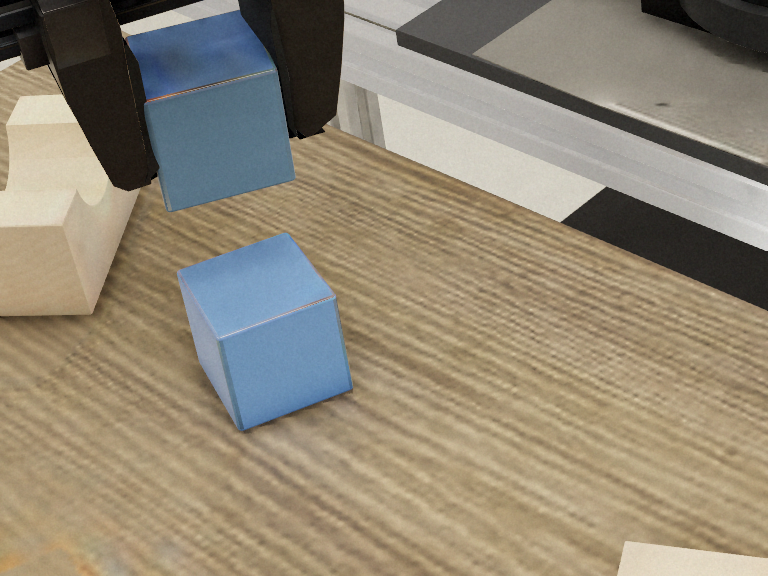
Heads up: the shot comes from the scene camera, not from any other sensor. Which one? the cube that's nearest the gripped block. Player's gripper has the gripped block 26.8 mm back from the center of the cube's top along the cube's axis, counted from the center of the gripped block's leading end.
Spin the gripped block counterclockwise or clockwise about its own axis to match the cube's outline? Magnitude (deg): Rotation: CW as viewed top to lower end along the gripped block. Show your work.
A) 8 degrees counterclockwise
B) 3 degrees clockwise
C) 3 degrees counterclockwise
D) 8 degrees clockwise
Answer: Across its lower end, its midline runs from (156, 179) to (282, 147)
Matched to the cube, that would run from (158, 183) to (280, 142)
So it's rolled about 8° clockwise
=> A
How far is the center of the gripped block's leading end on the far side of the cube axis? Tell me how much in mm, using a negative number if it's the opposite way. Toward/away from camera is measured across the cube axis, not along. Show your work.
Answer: Lower end at (219, 163), cube at (254, 282)
Gap along the axis ≈ 26.8 mm
Pushed straight on, it lands at (240, 256)
Its miss has a component of 28.3 px away from the camera
Scale that way ≈ 2.52 px/mm
Offset = 28.3 / 2.52 = 11.2 mm
=> +11.2
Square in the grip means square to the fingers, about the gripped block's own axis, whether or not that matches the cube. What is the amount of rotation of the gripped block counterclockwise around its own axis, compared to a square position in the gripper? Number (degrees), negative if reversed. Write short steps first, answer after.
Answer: Across its lower end, its midline runs from (156, 179) to (282, 147)
Square in the fingers, that would run from (157, 183) to (280, 143)
So it's rolled about 7° clockwise
=> -7
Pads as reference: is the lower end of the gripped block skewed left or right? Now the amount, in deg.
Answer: 0 degrees
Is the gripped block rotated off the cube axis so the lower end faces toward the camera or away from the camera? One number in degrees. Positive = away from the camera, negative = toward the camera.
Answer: +1
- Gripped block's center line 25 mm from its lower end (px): (200, 70)
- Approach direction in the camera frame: [0.13, 0.78, 0.61]
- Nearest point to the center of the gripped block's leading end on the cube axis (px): (233, 188)
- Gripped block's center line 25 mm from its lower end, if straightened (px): (198, 69)
